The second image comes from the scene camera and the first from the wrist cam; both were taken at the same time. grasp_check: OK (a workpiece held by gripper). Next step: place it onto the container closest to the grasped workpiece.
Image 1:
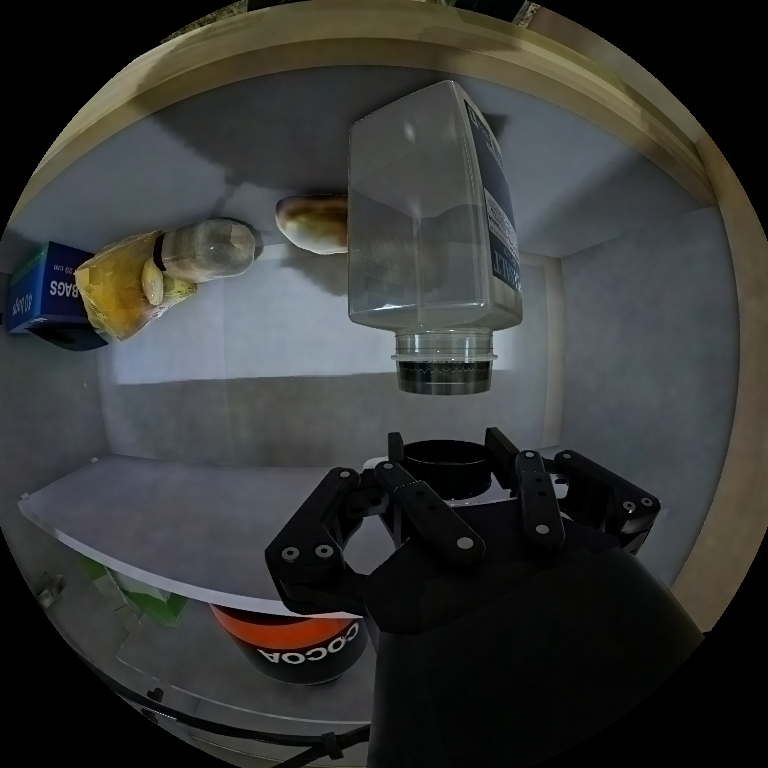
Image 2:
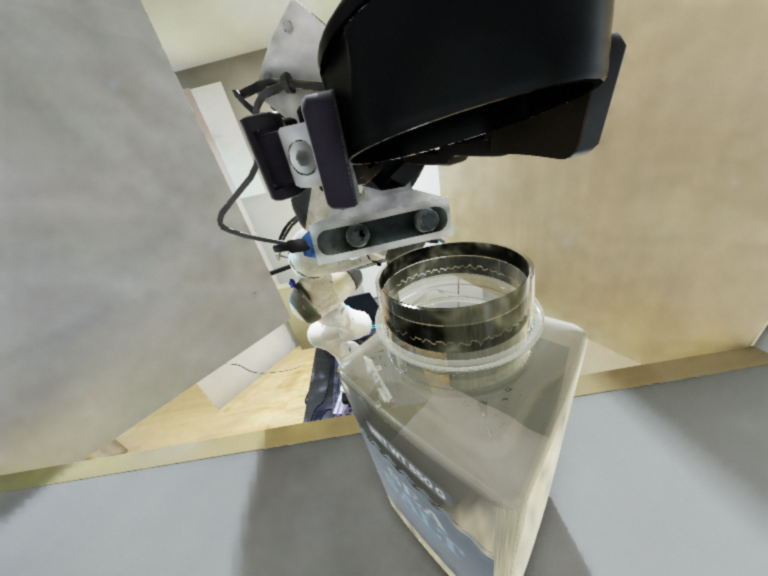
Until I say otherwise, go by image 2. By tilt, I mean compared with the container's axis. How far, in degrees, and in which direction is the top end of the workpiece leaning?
3.3° to the left

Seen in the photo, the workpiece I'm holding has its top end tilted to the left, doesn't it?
Yes

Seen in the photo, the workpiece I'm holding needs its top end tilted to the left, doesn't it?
No

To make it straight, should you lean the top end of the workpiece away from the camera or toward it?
toward

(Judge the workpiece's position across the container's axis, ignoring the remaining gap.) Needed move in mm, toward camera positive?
-2.7 mm

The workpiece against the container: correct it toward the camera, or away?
away

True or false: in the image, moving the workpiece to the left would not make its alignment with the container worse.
True
